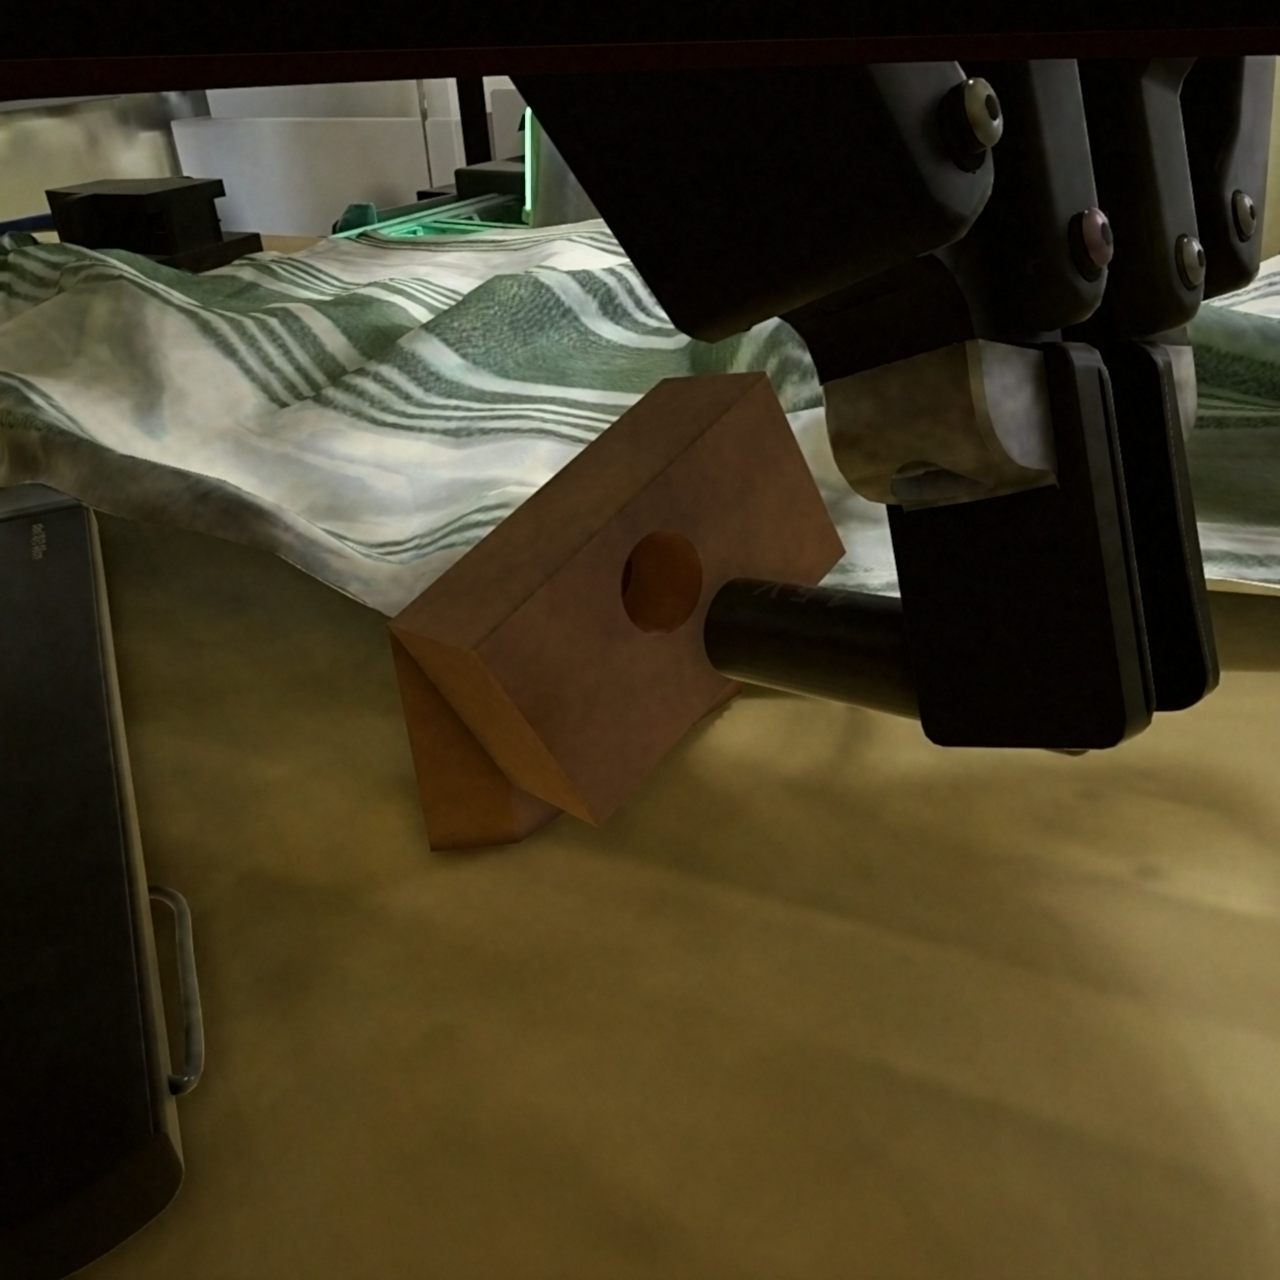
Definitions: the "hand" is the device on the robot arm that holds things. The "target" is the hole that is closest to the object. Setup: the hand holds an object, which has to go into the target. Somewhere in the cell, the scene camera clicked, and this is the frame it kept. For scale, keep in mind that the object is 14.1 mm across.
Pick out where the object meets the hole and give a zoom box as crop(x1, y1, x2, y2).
crop(540, 370, 1000, 830)
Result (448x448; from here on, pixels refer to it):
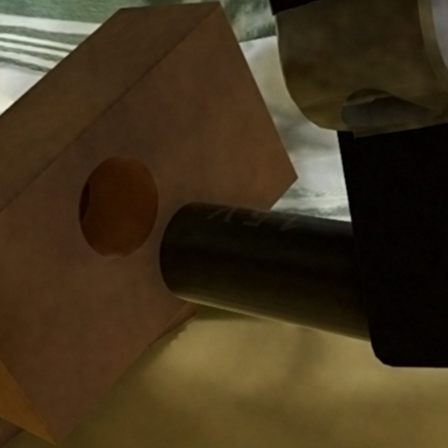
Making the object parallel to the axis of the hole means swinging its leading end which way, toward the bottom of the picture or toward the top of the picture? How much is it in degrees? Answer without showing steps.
up, 1°
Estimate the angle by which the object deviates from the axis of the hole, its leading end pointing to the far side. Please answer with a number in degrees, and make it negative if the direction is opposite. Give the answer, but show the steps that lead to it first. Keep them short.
If it were straight, the object would be seen about 44° from end-on
It's seen about 50° from end-on
Its rear end leans 50 - 44 = 6° to the far side, so its leading end points to the near side
Answer: -6
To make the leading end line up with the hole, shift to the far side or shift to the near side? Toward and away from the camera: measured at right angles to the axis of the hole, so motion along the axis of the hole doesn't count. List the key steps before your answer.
Leading end at (183, 248), hole at (119, 207)
Gap along the axis ≈ 10.0 mm
Pushed straight in, it lands at (138, 239)
Its miss has a component of 24.1 px to the far side
Scale that way ≈ 5.05 px/mm
Offset = 24.1 / 5.05 = 4.8 mm
Answer: near side
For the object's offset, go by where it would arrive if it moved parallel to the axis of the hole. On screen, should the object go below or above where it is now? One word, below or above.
above
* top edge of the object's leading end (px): (191, 201)
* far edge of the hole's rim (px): (157, 215)
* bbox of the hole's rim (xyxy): [78, 155, 158, 258]
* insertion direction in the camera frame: [-0.62, -0.16, 0.77]
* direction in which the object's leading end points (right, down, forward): [-0.69, -0.15, 0.70]
